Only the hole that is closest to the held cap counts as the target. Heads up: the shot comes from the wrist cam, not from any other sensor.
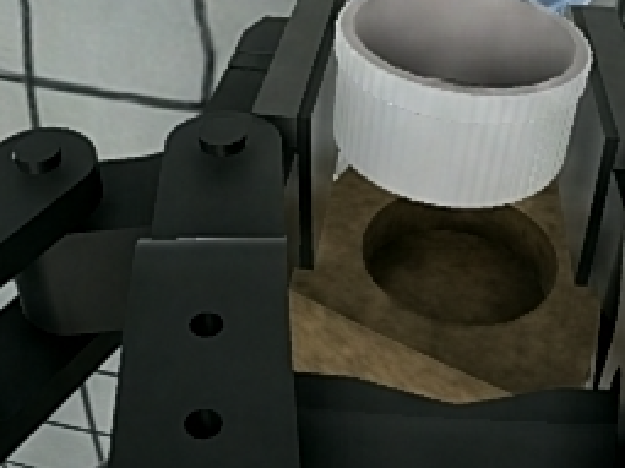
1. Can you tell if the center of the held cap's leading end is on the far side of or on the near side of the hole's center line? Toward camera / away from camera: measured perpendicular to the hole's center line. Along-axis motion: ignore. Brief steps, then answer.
Leading end at (448, 142), hole at (460, 252)
Gap along the axis ≈ 28.5 mm
Pushed straight in, it lands at (423, 289)
Its miss has a component of 43.4 px to the near side
Scale that way ≈ 4.41 px/mm
Offset = 43.4 / 4.41 = 9.8 mm
Answer: Near side
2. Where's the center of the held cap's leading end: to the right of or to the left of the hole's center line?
Left
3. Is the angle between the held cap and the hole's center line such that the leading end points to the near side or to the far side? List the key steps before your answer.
Leading end at (448, 142)
10 mm back along its center line: (458, 77)
If it were straight, that would be at (459, 79)
The difference has a component of 2.7 px to the far side
At about 4.16 px/mm, that's 2.7 / 4.16 = 0.6 mm
Its back end leans asin(0.6 / 10) = 3° that way, so its leading end points to the near side
Answer: Near side
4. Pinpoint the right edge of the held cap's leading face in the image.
(562, 161)
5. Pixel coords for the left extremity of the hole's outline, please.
(363, 234)
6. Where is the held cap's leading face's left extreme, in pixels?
(335, 122)
